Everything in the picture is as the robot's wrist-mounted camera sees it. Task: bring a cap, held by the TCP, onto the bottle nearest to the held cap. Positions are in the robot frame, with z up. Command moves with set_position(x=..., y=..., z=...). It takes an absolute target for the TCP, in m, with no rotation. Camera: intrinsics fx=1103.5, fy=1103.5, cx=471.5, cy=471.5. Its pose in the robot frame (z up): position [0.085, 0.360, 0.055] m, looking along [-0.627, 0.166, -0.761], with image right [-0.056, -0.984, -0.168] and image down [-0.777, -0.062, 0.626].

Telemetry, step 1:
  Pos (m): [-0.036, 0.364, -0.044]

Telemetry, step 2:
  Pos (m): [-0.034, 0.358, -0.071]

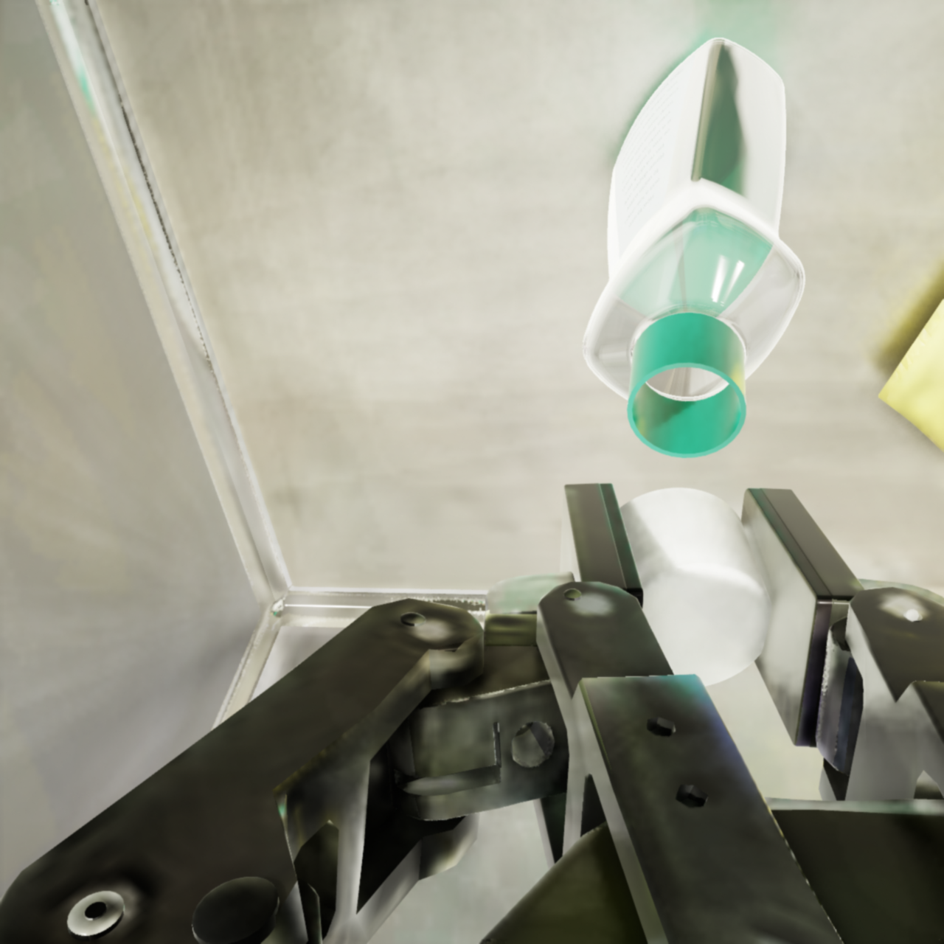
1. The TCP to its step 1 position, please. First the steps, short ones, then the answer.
Now at [-0.034, 0.358, -0.071]
Move by [-0.002, 0.006, 0.027]
x: -0.034 - 0.002 = -0.036
y: 0.358 + 0.006 = 0.364
z: -0.071 + 0.027 = -0.044
=> set_position(x=-0.036, y=0.364, z=-0.044)
